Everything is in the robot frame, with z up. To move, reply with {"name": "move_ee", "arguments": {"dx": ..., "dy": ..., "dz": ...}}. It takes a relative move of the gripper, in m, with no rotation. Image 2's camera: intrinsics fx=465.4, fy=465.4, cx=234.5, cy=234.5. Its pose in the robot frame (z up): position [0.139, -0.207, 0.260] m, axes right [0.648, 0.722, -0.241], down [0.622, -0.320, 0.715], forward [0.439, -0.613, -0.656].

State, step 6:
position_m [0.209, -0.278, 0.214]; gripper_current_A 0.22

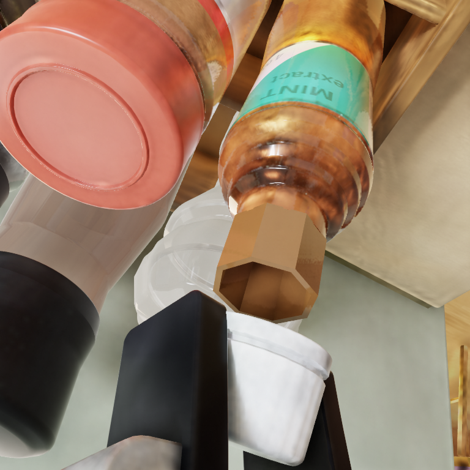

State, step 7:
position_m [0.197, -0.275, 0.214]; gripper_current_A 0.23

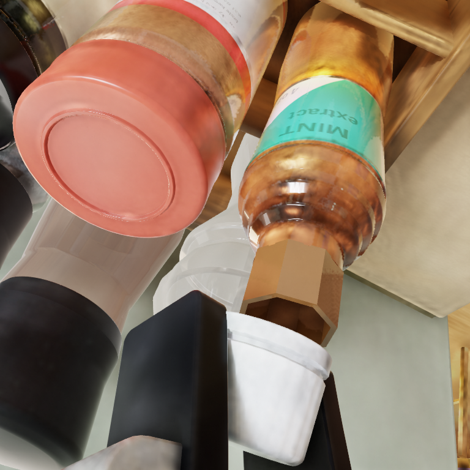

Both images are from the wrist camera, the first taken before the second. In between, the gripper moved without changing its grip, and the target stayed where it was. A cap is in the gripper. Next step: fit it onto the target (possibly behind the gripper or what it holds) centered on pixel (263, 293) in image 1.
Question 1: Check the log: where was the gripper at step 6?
[0.209, -0.278, 0.214]

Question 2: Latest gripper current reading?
0.23 A

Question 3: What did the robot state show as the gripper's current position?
[0.197, -0.275, 0.214]
